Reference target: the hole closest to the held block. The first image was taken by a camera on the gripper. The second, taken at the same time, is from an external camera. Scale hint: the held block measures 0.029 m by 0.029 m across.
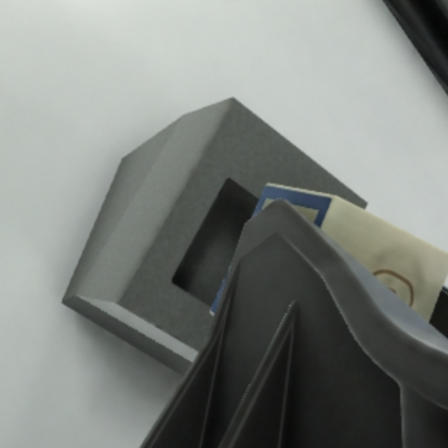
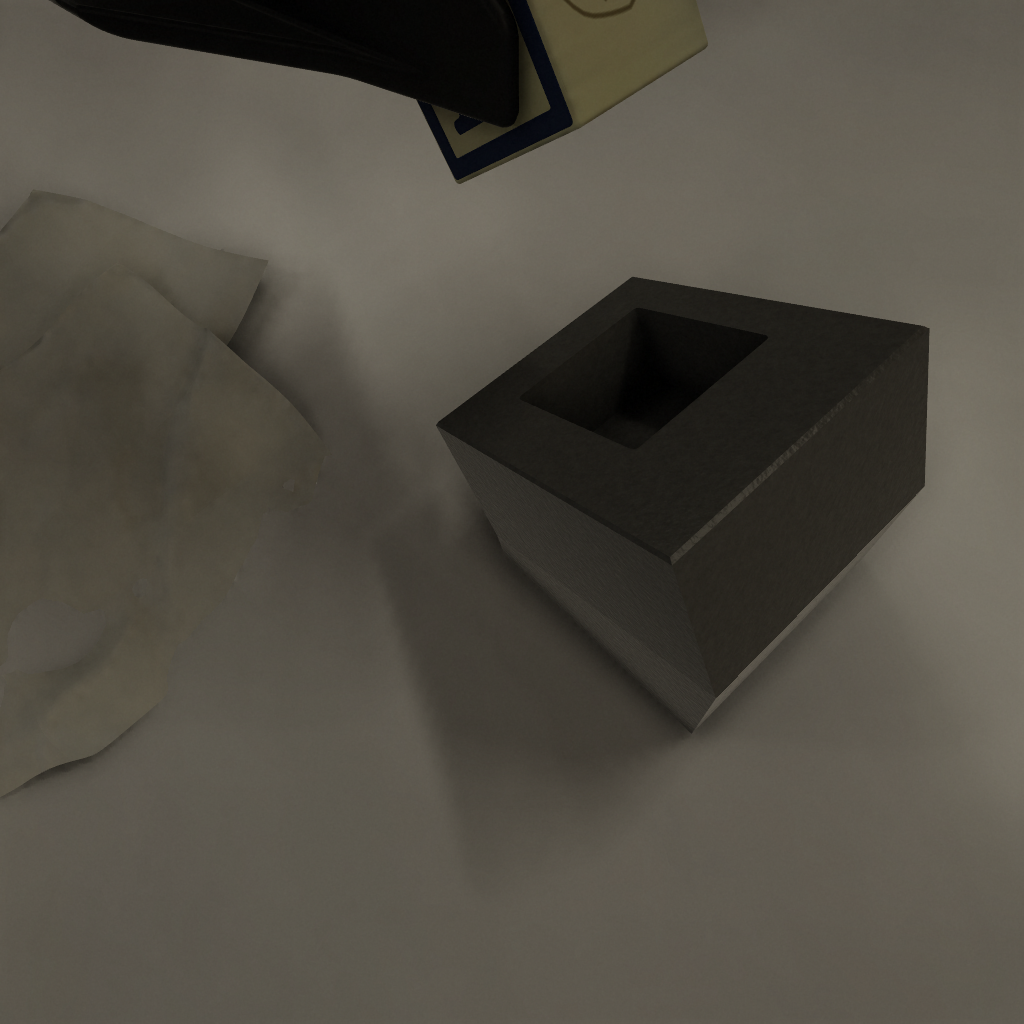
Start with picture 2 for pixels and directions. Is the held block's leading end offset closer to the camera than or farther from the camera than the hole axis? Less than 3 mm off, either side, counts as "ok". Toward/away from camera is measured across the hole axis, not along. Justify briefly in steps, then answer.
Picture 2: leading end at (576, 120), hole at (635, 369)
Picture 1: leading end at (293, 271), hole at (245, 258)
Let g be the gap along the axis, d the offset away from picture 2's camera, and s the offset to the right in picture 2
s ≈ 1.9 mm
In picture 2 it looks 37.4 mm out along the axis: 0.85 g + 0.52 d = 37.4
In picture 1 it looks 10.4 mm out along the axis: 0.5 g - 0.78 d - 0.37 s = 10.4
Solving: g = 37.9 mm, d = 10.0 mm
=> Farther
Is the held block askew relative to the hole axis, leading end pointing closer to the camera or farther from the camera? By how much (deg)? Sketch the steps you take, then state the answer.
Leading end at (576, 120)
10 mm back along its center line: (547, 46)
If it were straight, that would be at (554, 44)
The difference has a component of 1.9 px farther from the camera
At about 1.13 px/mm, that's 1.9 / 1.13 = 1.7 mm
Its back end leans asin(1.7 / 10) = 10° that way, so its leading end points closer to the camera
=> 10 degrees closer
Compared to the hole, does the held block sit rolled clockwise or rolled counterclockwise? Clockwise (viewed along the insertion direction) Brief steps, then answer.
Across its leading end, its midline runs from (517, 148) to (650, 84)
Matched to the hole, that would run from (527, 142) to (638, 91)
So it's rolled about 9° counterclockwise
=> Counterclockwise
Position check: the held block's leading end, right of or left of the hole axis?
Right
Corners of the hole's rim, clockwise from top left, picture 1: (227, 176), (311, 237), (262, 339), (170, 281)
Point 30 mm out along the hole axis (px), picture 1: (310, 260)
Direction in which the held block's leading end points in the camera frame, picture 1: [-0.43, -0.03, 0.90]
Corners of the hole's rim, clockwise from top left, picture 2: (517, 398), (636, 307), (770, 336), (634, 450)
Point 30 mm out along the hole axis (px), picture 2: (584, 198)
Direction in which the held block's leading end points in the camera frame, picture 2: [0.44, 0.77, 0.46]
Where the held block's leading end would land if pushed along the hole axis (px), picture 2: (638, 338)
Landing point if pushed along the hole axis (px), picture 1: (212, 266)
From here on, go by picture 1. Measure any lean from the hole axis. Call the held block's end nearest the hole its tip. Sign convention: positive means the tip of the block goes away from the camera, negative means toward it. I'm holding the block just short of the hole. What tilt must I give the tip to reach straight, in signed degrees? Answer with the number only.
-6
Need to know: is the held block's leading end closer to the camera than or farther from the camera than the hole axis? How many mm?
9.6 mm closer
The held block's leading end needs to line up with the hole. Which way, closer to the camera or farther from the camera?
Farther
